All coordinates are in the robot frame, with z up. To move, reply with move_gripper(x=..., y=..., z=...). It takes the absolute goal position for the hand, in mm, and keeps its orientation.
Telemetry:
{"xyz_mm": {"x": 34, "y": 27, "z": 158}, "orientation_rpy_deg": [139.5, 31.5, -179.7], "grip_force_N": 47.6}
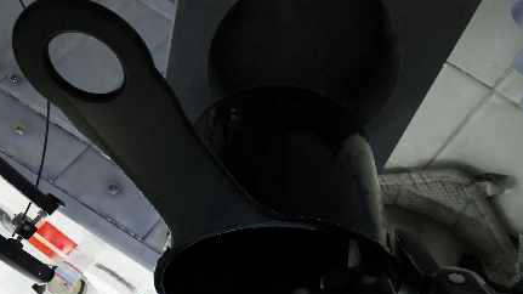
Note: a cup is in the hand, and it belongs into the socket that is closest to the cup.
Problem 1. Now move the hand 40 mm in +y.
move_gripper(x=34, y=67, z=158)
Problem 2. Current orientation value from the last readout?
[139.5, 31.5, -179.7]
